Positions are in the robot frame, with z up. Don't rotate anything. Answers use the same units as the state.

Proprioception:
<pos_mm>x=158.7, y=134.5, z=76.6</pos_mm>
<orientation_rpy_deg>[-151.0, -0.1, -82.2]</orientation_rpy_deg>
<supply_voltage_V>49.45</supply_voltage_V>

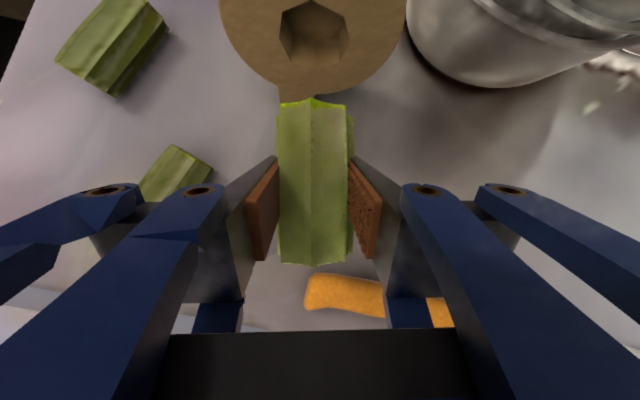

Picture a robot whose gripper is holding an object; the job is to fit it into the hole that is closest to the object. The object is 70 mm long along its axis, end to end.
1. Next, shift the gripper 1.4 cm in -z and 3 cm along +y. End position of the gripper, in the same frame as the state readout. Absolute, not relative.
x=158.7, y=164.5, z=62.6
